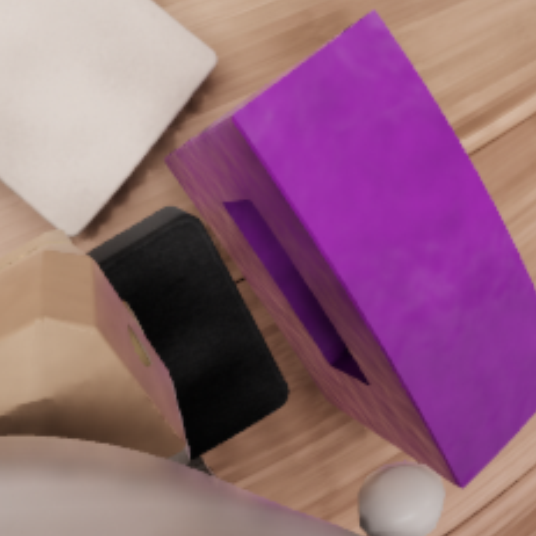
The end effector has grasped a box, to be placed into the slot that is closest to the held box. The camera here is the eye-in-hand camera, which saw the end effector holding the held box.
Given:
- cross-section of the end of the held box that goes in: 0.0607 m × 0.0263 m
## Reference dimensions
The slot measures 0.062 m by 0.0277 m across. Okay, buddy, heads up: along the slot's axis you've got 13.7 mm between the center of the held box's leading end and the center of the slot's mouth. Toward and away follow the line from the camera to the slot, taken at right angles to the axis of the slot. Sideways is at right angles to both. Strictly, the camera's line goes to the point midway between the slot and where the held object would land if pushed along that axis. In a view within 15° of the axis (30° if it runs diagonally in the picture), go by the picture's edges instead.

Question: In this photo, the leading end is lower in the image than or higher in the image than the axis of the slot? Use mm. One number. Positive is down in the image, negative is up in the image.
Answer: -9.3
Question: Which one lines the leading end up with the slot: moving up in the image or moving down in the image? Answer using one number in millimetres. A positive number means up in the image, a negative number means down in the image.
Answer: -9.3
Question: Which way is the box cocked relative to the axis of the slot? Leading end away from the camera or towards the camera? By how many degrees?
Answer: towards, 1°
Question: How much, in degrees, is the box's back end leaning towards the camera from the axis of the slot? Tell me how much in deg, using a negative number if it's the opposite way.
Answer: -1
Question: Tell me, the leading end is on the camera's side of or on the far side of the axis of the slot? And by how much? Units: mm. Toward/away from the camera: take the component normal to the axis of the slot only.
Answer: Hard to tell from this view: probably between 4.0 mm to the camera's side and 7.0 mm to the far side. A closer look or another angle would help.
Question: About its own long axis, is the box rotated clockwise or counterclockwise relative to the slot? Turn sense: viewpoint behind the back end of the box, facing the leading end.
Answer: clockwise
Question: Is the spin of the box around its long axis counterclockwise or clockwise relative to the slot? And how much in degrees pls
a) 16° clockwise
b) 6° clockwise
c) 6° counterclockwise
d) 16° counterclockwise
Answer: b
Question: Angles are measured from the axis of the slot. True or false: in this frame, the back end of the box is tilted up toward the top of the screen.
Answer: True
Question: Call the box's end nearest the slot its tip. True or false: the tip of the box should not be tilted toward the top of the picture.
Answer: False
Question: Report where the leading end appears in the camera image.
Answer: (236, 297)
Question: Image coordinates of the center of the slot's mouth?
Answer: (296, 292)
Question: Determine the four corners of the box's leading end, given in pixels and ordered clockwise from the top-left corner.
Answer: (176, 202), (198, 212), (295, 394), (264, 362)
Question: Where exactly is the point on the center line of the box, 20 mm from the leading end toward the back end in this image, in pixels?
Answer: (173, 335)
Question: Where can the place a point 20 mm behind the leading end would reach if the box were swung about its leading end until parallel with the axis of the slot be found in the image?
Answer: (177, 341)
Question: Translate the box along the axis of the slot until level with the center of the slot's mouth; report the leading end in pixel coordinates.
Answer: (274, 267)
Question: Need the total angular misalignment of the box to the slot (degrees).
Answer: 6°
